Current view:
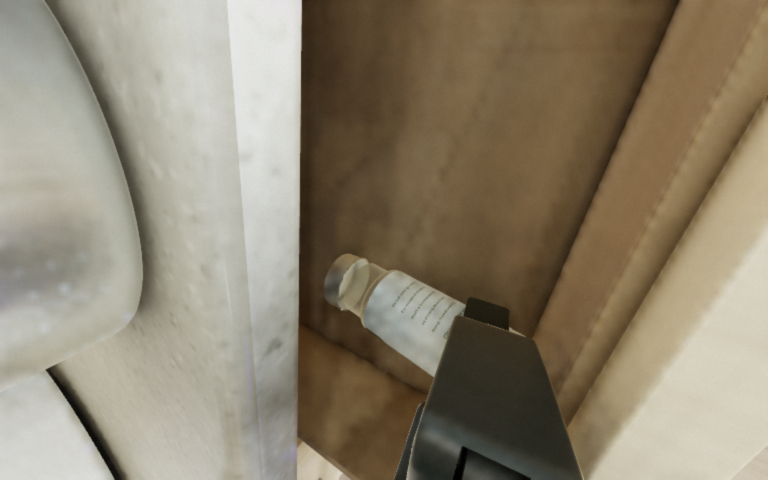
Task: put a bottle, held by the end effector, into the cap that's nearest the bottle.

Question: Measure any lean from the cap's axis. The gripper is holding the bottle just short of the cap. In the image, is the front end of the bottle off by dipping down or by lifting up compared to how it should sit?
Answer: up

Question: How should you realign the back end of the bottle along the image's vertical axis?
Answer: Tilt it up

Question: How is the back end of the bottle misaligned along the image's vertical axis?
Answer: Tilted down

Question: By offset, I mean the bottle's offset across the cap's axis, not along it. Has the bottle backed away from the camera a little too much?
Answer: No

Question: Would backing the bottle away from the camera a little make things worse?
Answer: No

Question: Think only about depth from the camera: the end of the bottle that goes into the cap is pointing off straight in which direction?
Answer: Away from the camera

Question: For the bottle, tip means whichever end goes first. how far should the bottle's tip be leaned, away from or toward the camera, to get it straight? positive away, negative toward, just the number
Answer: -7°
